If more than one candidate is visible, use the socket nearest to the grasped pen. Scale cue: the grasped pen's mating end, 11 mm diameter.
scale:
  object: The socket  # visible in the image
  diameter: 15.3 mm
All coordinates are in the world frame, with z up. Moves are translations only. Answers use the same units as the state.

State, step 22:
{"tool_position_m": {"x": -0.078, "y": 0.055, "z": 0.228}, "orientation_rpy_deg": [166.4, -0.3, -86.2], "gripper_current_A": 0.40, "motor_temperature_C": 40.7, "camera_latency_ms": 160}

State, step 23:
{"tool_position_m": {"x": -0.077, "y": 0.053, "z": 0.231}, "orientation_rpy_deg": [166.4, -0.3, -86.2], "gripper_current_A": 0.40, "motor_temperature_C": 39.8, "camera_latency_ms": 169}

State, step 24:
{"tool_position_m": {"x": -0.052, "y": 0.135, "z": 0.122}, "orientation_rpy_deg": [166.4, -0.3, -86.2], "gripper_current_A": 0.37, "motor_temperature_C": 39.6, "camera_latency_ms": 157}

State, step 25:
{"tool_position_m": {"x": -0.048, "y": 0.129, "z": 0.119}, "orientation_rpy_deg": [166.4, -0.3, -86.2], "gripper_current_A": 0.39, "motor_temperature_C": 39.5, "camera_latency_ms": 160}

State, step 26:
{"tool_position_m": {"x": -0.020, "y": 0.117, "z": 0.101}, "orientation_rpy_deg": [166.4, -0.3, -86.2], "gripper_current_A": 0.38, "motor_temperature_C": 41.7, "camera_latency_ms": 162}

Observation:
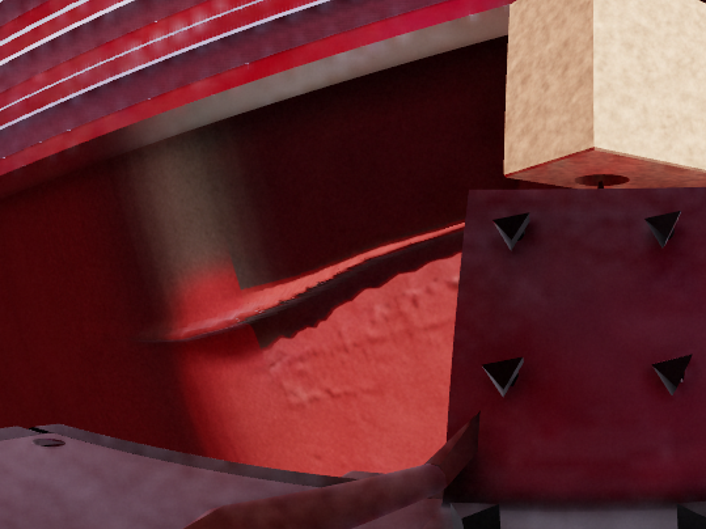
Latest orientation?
[166.4, -0.3, -86.2]
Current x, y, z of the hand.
{"x": -0.020, "y": 0.117, "z": 0.101}
